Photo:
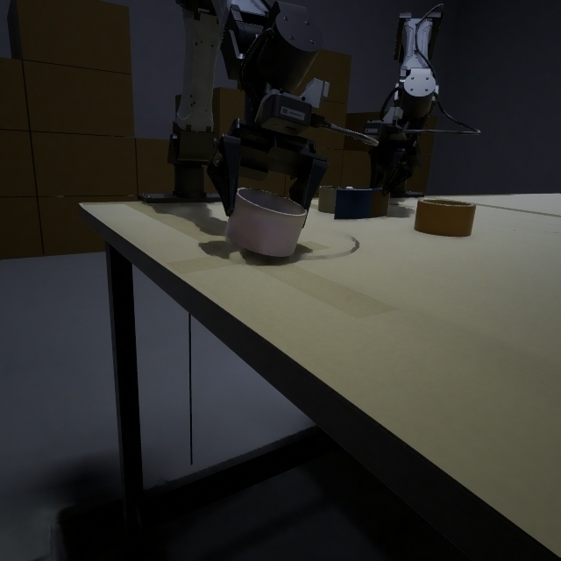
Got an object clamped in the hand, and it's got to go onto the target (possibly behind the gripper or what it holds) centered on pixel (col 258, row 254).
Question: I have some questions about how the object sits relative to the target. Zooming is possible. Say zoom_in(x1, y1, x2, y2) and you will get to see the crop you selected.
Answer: zoom_in(50, 50, 320, 320)
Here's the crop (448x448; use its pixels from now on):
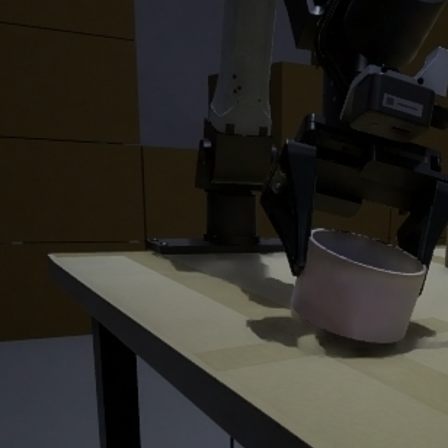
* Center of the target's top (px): [345, 339]
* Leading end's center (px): [348, 316]
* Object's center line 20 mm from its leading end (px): [356, 289]
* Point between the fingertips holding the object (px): [360, 282]
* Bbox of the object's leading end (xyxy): [290, 292, 404, 343]
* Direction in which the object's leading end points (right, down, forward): [-0.29, 0.87, 0.39]
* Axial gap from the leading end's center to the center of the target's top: 0.016 m
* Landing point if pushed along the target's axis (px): [347, 339]

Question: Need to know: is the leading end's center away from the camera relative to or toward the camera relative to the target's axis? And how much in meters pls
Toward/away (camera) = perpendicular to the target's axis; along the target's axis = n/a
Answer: Can't tell exactly from this view: probably between 0.014 m toward and 0.004 m away. A closer look or another angle would help.

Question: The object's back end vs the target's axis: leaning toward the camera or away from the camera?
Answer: Toward

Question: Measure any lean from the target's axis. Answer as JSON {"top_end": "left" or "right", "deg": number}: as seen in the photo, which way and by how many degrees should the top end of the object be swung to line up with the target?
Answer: {"top_end": "left", "deg": 14}

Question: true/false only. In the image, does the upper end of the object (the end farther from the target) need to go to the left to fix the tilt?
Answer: true
